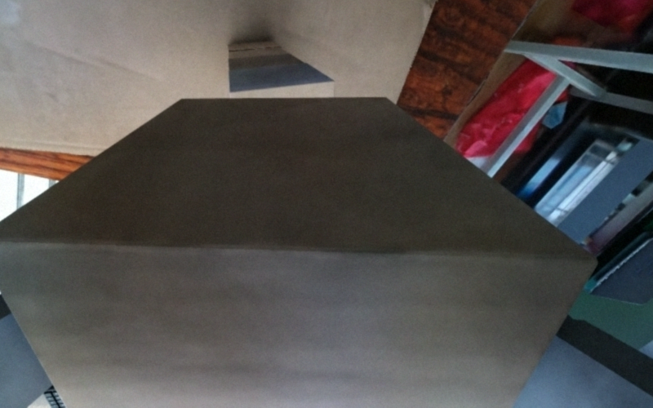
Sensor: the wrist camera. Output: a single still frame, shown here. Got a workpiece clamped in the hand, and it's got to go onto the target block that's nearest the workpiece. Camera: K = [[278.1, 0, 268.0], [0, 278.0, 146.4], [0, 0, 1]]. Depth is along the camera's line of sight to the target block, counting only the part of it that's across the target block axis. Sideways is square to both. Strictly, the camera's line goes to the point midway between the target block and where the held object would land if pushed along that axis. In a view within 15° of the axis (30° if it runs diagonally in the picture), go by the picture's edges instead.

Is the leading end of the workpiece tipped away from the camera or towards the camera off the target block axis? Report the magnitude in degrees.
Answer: away, 7°

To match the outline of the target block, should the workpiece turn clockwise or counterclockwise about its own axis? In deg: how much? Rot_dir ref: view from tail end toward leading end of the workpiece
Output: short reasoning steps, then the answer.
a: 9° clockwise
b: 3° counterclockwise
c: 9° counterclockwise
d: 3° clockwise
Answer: Across its leading end, its midline runs from [193, 186] to [373, 189]
Matched to the target block, that would run from [194, 190] to [373, 185]
So it's rolled about 3° clockwise
Answer: b

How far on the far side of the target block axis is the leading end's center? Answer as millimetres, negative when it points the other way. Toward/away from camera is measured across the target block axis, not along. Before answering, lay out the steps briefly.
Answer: Leading end at [281, 187], target block at [285, 137]
Gap along the axis ≈ 71.3 mm
Pushed straight on, it lands at [258, 115]
Its miss has a component of 30.4 px towards the camera
Scale that way ≈ 1.61 px/mm
Offset = 30.4 / 1.61 = 18.9 mm
Answer: -18.9

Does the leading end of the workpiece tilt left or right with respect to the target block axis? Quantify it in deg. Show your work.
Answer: Leading end at [281, 187]
50 mm back along its center line: [273, 349]
If it were straight, that would be at [334, 354]
The difference has a component of 52.7 px left
At about 5.96 px/mm, that's 52.7 / 5.96 = 8.8 mm
Its tail end leans asin(8.8 / 50) = 10° that way, so its leading end points right
Answer: right, 10°

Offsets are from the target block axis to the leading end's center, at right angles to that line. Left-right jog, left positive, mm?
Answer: -9.6 mm

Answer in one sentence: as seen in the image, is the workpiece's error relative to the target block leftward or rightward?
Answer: Its error is leftward.

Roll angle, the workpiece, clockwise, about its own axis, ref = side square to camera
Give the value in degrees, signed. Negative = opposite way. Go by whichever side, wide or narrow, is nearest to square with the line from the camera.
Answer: -2

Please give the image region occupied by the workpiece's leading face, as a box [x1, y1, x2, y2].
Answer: [180, 96, 387, 260]

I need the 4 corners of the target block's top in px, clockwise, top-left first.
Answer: [228, 92], [335, 80], [332, 174], [241, 187]

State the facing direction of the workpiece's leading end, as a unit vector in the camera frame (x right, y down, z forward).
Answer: [0.07, -0.40, 0.92]

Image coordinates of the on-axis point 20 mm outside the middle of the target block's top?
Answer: [292, 152]

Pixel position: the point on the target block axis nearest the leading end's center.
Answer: [323, 217]
